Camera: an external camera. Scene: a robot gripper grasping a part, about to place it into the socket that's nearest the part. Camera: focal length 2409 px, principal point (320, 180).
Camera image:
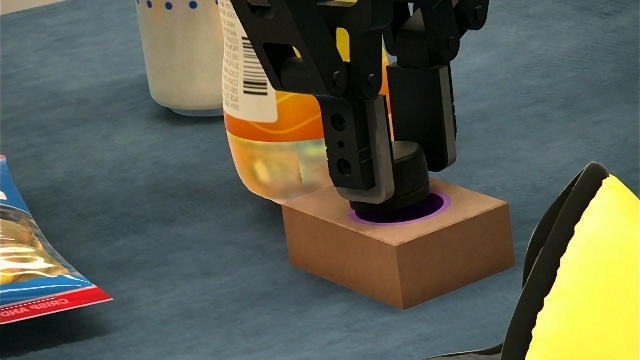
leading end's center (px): (390, 198)
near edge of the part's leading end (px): (392, 210)
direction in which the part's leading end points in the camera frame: [0.20, 0.94, 0.27]
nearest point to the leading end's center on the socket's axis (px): (398, 201)
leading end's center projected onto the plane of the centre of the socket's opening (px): (391, 204)
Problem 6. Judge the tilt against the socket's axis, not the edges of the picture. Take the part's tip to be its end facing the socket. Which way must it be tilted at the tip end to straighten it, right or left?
left
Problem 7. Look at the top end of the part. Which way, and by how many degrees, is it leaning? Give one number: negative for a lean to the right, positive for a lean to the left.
+4°
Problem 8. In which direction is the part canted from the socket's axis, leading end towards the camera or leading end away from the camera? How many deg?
3° towards
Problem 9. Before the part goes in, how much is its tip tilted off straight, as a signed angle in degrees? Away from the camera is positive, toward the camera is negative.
-3°
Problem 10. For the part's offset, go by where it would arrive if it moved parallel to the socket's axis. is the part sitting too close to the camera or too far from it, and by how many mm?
too far from the camera, 3.8 mm
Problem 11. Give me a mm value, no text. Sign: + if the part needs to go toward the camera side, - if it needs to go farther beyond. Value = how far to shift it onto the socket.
3.8
